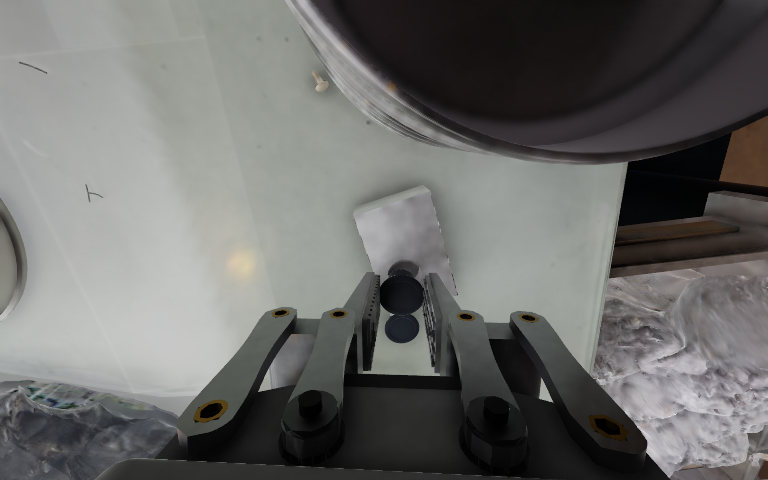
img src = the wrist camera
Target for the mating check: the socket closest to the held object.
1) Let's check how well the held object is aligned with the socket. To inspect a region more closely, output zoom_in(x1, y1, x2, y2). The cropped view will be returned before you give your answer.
zoom_in(350, 220, 450, 320)
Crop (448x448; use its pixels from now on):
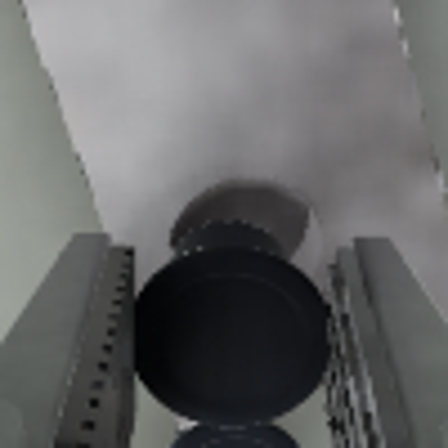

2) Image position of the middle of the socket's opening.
(245, 248)

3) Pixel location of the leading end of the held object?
(229, 274)

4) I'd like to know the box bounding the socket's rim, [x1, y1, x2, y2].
[169, 178, 320, 315]

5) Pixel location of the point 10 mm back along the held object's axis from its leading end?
(229, 313)

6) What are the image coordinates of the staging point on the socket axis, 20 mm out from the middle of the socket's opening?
(264, 318)

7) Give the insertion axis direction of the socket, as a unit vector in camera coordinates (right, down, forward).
[-0.06, -0.33, 0.94]

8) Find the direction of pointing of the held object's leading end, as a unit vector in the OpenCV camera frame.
[0.05, -0.36, 0.93]

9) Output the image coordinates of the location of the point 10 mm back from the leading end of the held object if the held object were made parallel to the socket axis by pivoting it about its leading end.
(238, 311)

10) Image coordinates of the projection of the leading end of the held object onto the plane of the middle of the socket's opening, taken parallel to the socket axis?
(220, 236)

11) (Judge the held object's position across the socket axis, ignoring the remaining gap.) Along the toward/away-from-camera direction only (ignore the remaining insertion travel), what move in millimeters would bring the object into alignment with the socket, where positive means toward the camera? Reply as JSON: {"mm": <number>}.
{"mm": -2.8}

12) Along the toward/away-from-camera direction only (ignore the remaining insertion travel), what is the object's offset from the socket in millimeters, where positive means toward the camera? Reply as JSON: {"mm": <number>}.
{"mm": 2.8}

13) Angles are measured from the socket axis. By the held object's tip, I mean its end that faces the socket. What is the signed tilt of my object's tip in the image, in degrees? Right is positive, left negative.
7°

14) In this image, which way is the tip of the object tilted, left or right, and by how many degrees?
Right, 7 degrees
